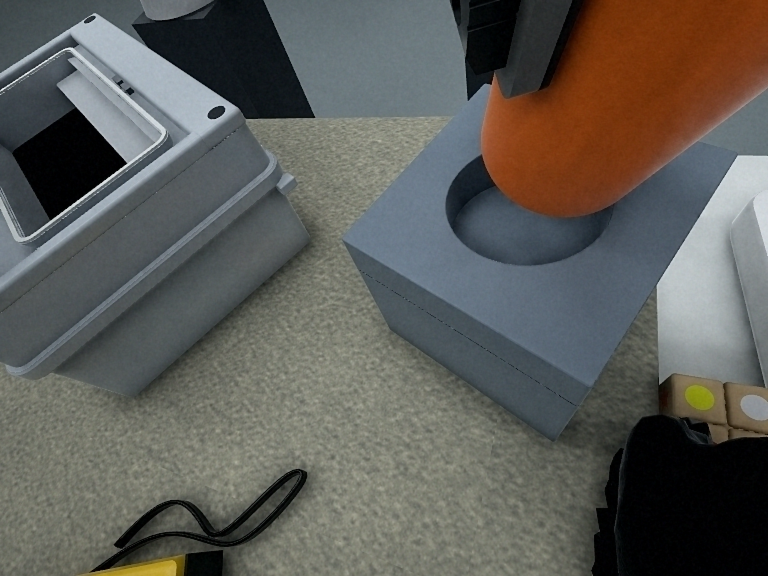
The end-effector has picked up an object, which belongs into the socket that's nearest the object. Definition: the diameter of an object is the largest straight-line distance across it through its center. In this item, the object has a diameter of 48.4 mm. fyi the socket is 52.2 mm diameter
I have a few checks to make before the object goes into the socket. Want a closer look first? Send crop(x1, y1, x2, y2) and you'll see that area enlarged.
crop(370, 0, 750, 380)
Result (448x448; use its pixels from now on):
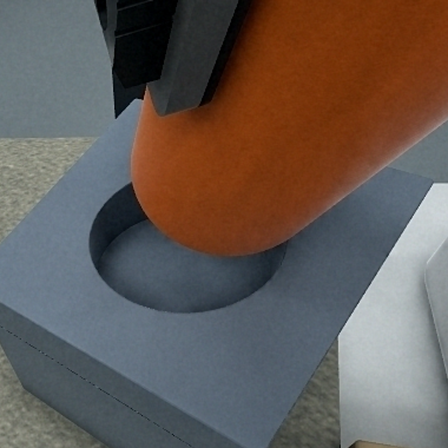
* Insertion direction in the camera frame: [0.23, 0.49, 0.84]
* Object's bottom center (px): [227, 164]
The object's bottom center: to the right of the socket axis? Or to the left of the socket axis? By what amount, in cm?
Right, 0.9 cm
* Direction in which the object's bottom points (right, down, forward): [0.12, 0.12, 0.99]
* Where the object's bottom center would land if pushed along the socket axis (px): [219, 211]
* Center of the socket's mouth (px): [183, 233]
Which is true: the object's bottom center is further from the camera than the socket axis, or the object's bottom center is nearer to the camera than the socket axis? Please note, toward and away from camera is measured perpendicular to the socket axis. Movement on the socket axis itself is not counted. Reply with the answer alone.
Further
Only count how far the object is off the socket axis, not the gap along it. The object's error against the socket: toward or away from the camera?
Away
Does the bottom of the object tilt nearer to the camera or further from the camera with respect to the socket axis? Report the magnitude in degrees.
Further, 21 degrees
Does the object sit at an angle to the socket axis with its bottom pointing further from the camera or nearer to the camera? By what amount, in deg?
Further, 21 degrees
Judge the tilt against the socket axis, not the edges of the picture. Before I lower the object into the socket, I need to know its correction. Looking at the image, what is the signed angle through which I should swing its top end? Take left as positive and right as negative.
11°
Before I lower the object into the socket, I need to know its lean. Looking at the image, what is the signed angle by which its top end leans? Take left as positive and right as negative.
-11°
